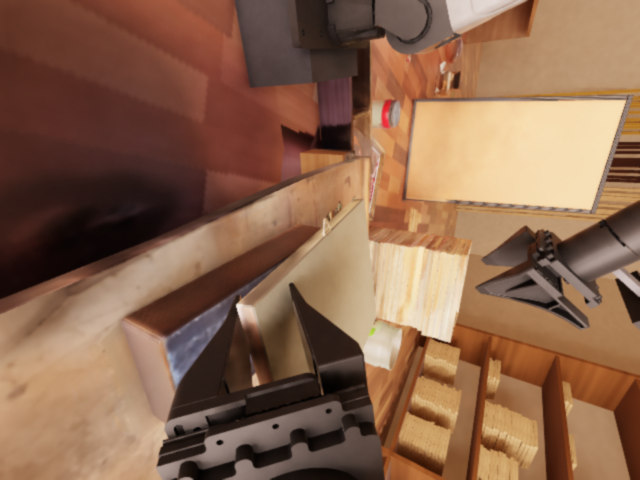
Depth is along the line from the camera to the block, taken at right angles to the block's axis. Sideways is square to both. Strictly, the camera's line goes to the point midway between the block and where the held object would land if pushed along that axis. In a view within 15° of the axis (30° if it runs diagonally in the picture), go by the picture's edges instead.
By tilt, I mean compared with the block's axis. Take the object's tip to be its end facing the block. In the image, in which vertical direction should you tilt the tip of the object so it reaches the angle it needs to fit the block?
Up
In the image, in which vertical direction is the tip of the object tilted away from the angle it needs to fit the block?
Down
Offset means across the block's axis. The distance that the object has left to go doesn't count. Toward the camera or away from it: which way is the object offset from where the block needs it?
Away
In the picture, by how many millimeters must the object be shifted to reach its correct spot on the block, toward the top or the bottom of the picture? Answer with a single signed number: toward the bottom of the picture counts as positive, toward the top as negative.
+14.6 mm
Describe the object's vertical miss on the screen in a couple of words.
Too far up
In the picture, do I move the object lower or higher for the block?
Move it lower in the picture.
